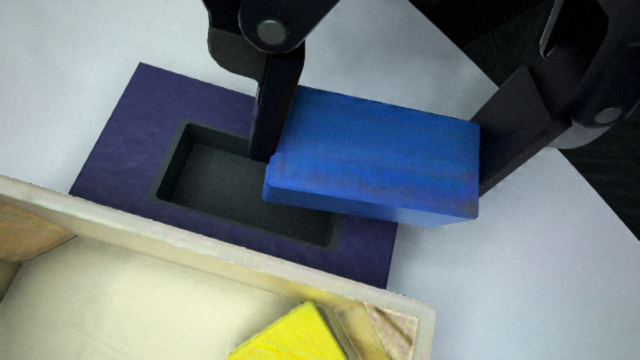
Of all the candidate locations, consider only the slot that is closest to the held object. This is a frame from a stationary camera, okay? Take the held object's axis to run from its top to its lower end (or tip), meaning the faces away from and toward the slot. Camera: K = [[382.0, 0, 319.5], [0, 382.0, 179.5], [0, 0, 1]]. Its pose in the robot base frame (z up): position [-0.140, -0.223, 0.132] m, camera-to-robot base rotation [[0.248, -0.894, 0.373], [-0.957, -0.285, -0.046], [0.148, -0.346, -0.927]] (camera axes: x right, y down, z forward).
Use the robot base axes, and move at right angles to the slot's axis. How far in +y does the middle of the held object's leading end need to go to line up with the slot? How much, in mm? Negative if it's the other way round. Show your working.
Move right ≈ -31.2 mm, along [-0.02, -1.00, 0.00]
Move away from the camera ≈ -11.3 mm, along [1.00, -0.02, 0.00]
y: -31.2 × -1.0 + -11.3 × -0.02 = 31.4 mm
Answer: 31.4

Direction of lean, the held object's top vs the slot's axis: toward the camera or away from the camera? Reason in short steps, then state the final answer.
Lower end at x=354, y=173
20 mm back along its center line: x=373, y=158
If it were straight, that would be at x=369, y=148
The difference has a component of 7.8 px toward the camera
At about 3.04 px/mm, that's 7.8 / 3.04 = 2.6 mm
Its top leans asin(2.6 / 20) = 7° that way, so its lower end points away from the camera
Answer: toward

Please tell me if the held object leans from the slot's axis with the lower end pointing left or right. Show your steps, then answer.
Lower end at x=354, y=173
20 mm back along its center line: x=373, y=158
If it were straight, that would be at x=369, y=148
The difference has a component of 6.0 px right
At about 3.4 px/mm, that's 6.0 / 3.4 = 1.8 mm
Its top leans asin(1.8 / 20) = 5° that way, so its lower end points left
Answer: left

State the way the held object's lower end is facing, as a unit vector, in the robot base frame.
[0.13, 0.09, -0.99]

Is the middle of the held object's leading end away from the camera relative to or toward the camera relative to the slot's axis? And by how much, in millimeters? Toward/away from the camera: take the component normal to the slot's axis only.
11.3 mm away

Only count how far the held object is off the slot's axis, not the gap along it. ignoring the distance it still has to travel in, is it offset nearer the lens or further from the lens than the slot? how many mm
further from the lens, 11.3 mm

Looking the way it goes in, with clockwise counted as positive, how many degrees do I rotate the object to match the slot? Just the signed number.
+9

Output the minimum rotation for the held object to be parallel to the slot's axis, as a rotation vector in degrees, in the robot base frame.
[-5, 7, 0]

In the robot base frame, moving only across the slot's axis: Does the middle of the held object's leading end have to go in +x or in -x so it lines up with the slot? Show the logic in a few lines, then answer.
Move right ≈ -31.2 mm, along [-0.02, -1.00, 0.00]
Move away from the camera ≈ -11.3 mm, along [1.00, -0.02, 0.00]
x: -31.2 × -0.02 + -11.3 × 1.0 = -10.7 mm
Answer: -x
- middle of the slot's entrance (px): x=255, y=183
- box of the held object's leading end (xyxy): [260, 117, 436, 228]
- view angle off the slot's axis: 20°
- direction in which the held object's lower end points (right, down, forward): [-0.20, 0.20, 0.96]
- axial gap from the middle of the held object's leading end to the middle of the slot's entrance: 8.0 mm
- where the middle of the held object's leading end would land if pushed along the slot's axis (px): x=349, y=181
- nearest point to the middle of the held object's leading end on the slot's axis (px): x=255, y=174
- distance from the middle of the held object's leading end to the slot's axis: 33.2 mm
